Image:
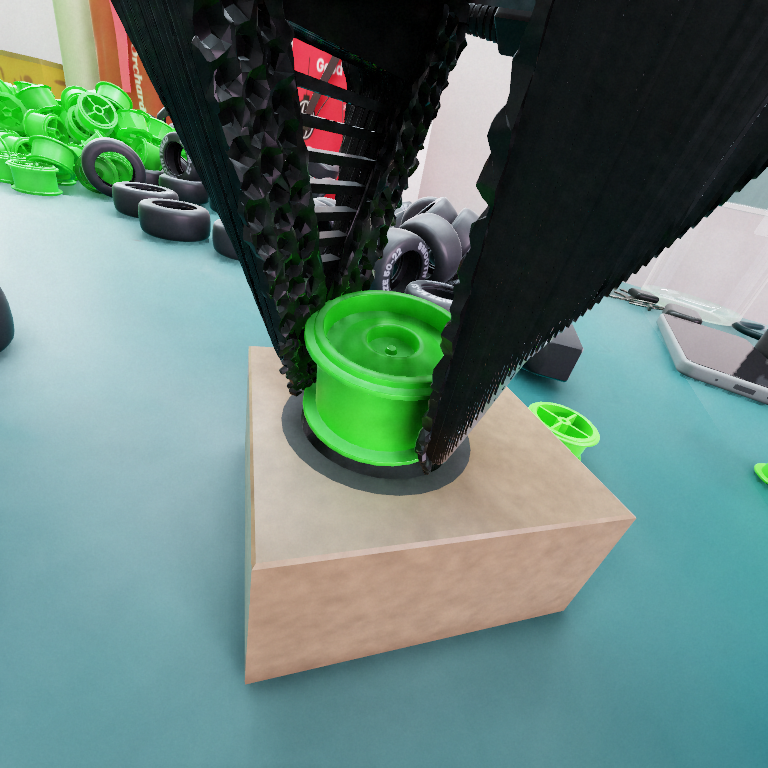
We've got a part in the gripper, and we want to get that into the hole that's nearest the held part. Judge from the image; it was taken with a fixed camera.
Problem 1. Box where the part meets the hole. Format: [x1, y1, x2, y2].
[260, 270, 530, 540]
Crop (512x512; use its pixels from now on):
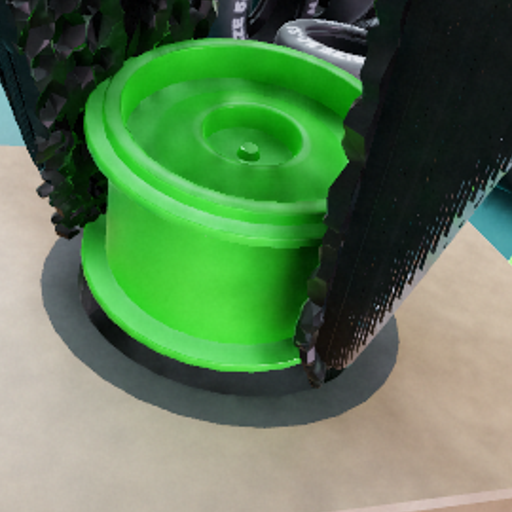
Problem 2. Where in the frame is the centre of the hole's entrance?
[224, 290]
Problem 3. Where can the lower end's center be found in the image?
[226, 262]
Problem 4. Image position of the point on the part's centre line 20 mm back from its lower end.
[253, 127]
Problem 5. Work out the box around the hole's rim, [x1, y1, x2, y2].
[77, 213, 364, 397]
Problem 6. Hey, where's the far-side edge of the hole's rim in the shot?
[242, 220]
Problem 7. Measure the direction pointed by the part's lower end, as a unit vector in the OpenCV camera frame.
[-0.15, 0.74, 0.65]
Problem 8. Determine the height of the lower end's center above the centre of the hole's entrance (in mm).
4 mm
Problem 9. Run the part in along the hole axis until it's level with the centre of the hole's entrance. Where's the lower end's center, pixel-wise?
[219, 292]
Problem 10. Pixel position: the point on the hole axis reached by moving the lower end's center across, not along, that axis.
[232, 261]
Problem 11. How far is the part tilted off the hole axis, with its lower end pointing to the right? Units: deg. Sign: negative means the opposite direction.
2
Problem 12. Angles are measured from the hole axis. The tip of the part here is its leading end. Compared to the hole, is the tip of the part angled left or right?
Right.
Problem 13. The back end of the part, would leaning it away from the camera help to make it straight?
Yes
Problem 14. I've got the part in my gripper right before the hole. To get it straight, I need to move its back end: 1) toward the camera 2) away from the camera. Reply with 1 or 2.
2
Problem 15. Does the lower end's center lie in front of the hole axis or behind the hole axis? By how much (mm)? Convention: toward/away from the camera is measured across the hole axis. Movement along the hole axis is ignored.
in front, 1 mm
